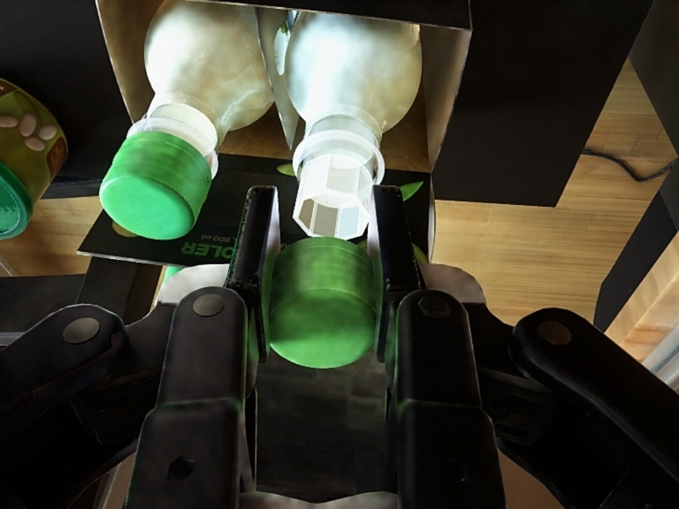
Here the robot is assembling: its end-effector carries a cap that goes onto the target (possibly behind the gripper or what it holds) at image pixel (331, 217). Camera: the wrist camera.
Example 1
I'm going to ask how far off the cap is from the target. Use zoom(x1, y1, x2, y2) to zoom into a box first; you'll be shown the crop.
zoom(190, 130, 440, 380)
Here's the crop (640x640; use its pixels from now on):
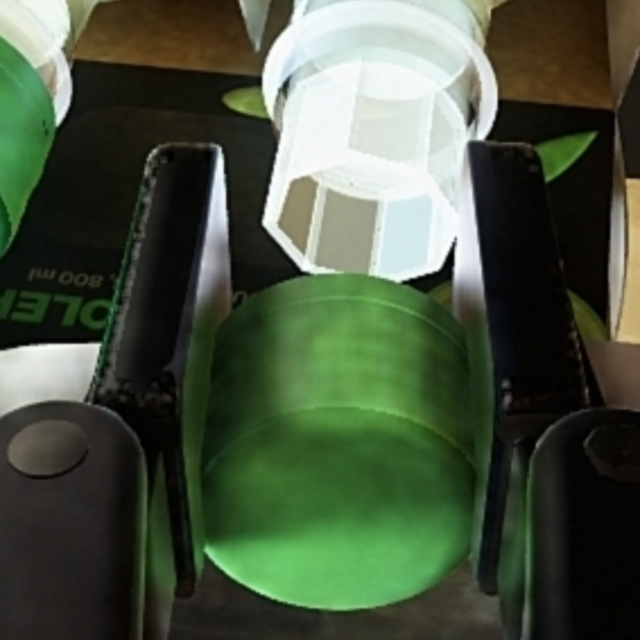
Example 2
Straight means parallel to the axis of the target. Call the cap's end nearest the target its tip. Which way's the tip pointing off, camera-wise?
Away from the camera.
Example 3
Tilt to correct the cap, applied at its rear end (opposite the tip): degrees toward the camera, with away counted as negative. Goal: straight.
-12.7°
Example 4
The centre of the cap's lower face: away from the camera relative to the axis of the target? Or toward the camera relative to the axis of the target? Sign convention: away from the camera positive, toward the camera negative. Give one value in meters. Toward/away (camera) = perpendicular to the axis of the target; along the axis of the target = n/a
0.0003
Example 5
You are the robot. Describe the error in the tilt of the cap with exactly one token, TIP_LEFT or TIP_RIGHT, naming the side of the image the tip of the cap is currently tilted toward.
TIP_LEFT
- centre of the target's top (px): (361, 223)
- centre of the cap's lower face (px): (341, 381)
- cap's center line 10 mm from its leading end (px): (340, 458)
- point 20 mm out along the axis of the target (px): (338, 380)
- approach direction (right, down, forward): [0.10, -0.78, 0.62]
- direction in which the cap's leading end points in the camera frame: [-0.01, -0.63, 0.77]
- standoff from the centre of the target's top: 0.0199 m
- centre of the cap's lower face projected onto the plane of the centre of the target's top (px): (364, 226)
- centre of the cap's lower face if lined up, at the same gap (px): (338, 379)
